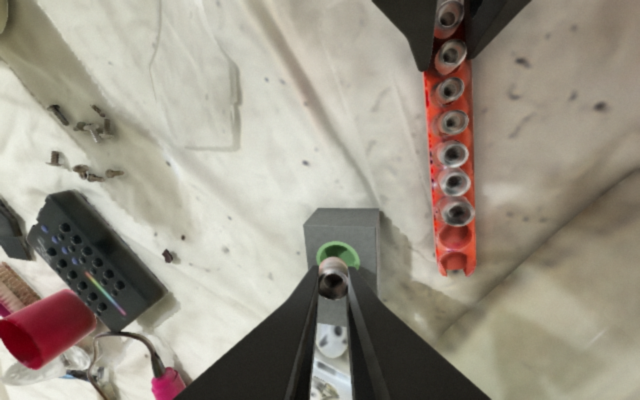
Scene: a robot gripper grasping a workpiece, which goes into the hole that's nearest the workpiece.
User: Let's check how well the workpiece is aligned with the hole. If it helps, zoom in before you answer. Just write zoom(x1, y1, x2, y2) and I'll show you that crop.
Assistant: zoom(290, 220, 390, 320)
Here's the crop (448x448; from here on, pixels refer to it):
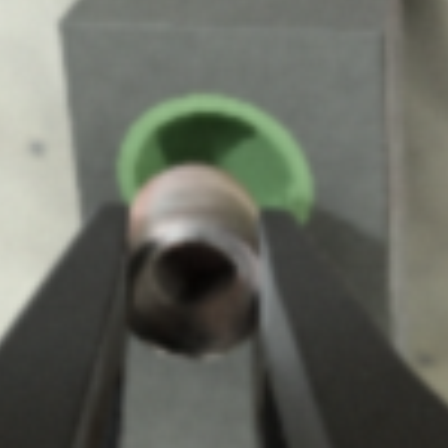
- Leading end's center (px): [194, 227]
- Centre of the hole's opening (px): [212, 182]
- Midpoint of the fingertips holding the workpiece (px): [191, 254]
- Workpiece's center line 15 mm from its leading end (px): [195, 284]
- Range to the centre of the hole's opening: 13.2 cm
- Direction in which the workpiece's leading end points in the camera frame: [0.04, -0.07, 1.00]
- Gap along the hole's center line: 9.7 mm
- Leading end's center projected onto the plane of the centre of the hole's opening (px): [213, 180]
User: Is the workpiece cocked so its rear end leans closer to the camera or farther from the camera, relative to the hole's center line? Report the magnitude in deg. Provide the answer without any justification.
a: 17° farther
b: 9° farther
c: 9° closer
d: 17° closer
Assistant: d
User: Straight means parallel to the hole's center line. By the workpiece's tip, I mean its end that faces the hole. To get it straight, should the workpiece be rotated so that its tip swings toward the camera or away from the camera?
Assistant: Toward the camera
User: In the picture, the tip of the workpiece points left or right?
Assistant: left
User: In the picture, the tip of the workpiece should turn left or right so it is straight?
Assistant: right
